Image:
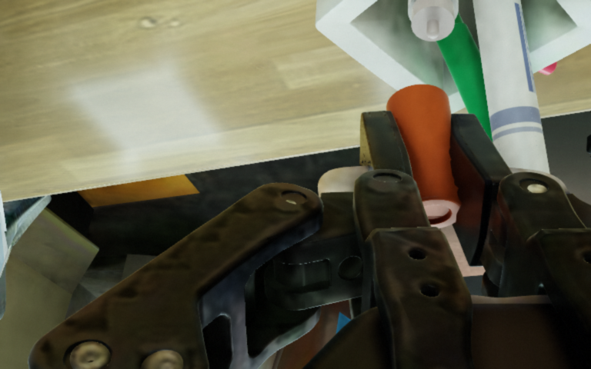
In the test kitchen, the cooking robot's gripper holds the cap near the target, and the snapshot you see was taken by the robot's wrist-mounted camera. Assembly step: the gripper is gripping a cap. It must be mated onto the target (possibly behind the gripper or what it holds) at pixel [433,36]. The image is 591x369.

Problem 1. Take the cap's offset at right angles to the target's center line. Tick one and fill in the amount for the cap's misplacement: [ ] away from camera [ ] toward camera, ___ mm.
Toward camera, 2.0 mm
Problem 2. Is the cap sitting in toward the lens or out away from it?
in
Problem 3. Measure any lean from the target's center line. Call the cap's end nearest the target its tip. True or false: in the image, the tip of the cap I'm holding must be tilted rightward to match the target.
True
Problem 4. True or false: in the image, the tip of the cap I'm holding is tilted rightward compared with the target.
False
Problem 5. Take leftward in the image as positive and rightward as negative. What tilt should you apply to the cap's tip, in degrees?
-5°
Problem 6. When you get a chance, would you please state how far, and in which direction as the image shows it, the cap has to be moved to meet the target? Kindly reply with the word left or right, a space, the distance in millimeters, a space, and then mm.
right 4.8 mm
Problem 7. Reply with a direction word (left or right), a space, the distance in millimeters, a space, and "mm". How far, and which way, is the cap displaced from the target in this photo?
left 4.8 mm
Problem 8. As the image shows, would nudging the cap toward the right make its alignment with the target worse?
No
